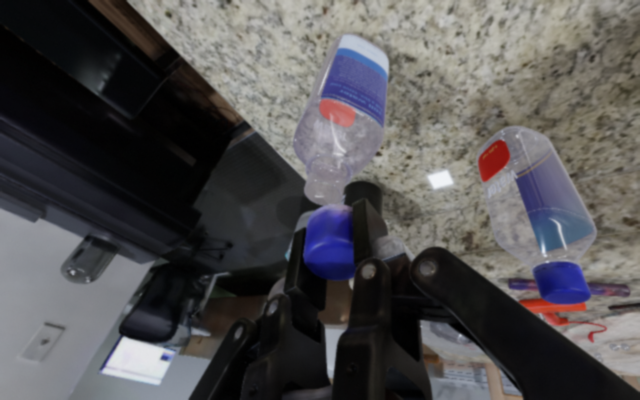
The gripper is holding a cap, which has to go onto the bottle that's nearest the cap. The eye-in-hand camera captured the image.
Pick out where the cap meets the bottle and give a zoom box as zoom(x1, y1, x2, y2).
zoom(240, 80, 430, 270)
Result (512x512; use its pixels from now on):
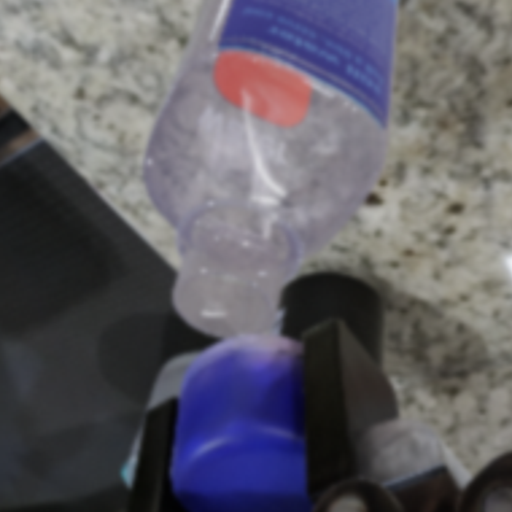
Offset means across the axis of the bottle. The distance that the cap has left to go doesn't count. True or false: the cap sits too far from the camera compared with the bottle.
False
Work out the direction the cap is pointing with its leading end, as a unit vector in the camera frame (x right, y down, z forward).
[0.07, -0.61, 0.79]
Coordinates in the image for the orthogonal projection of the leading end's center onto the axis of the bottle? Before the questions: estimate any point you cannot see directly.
(195, 421)
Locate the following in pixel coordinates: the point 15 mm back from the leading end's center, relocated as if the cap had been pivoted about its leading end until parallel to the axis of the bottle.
(248, 465)
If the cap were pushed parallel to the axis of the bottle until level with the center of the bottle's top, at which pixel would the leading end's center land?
(283, 273)
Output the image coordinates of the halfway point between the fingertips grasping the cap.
(262, 396)
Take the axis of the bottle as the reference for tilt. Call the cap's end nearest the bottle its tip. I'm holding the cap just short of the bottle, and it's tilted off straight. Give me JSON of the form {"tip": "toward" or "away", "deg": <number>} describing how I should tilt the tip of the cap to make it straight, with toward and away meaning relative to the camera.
{"tip": "toward", "deg": 14}
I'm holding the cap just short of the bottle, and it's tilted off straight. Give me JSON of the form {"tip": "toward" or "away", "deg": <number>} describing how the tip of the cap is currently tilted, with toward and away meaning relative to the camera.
{"tip": "away", "deg": 14}
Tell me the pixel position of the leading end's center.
(261, 395)
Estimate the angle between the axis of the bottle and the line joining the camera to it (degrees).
51
